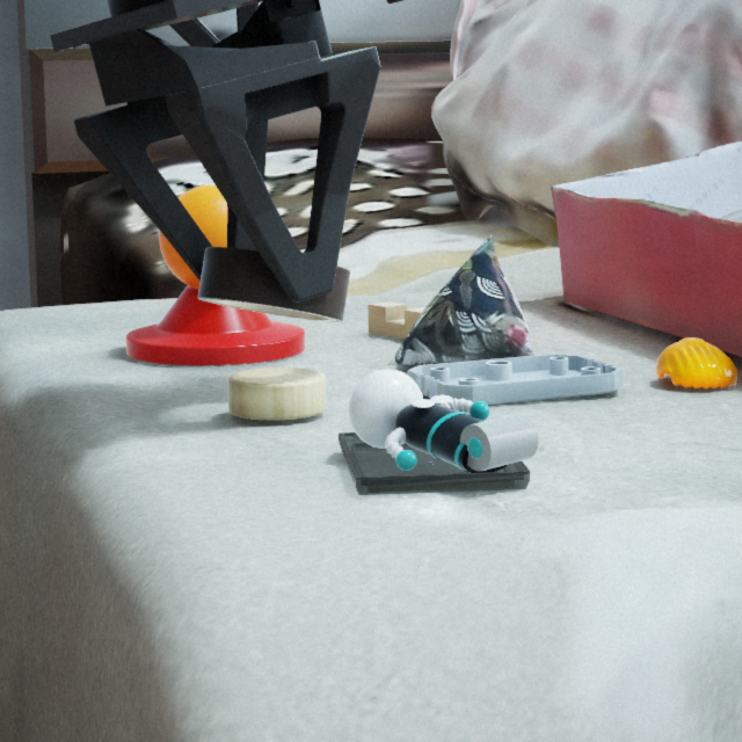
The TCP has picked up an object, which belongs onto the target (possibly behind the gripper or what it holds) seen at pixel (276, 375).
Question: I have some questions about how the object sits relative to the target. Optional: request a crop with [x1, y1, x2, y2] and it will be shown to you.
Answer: [140, 190, 390, 440]
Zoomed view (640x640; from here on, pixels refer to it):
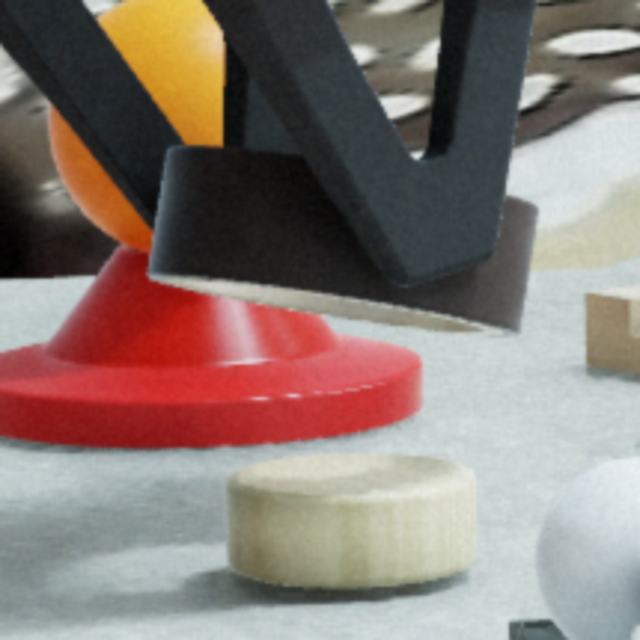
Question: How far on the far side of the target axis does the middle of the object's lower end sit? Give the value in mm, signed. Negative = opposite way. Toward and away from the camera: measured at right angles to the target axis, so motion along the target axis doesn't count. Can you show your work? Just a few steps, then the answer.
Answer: Leading end at (333, 307), target at (350, 473)
Gap along the axis ≈ 20.4 mm
Pushed straight on, it lands at (337, 462)
Its miss has a component of 11.7 px away from the camera
Scale that way ≈ 1.35 px/mm
Offset = 11.7 / 1.35 = 8.7 mm
=> 8.7
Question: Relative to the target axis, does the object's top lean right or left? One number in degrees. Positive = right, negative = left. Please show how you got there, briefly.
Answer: Leading end at (333, 307)
10 mm back along its center line: (345, 231)
If it were straight, that would be at (331, 230)
The difference has a component of 13.9 px right
At about 7.75 px/mm, that's 13.9 / 7.75 = 1.8 mm
Its top leans asin(1.8 / 10) = 10° that way, so its leading end points left
=> 10
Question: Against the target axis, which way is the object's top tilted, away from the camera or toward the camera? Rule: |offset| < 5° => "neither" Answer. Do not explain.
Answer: Away
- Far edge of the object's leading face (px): (327, 317)
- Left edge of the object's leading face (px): (146, 277)
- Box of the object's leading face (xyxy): [148, 275, 519, 338]
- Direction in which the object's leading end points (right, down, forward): [-0.15, 0.99, -0.04]
